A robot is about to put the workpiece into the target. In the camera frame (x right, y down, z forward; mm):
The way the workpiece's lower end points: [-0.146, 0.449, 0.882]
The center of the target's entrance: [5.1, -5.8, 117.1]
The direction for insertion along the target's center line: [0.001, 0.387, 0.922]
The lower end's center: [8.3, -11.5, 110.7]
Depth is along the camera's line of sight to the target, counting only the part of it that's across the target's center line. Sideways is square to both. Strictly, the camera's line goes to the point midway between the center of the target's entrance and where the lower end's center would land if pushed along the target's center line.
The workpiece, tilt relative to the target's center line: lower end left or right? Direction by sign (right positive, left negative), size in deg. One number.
-7.9
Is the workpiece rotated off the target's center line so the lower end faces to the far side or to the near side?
near side
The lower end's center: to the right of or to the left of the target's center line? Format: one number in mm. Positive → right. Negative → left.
2.8
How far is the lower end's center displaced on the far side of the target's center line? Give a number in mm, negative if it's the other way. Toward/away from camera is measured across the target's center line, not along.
3.1
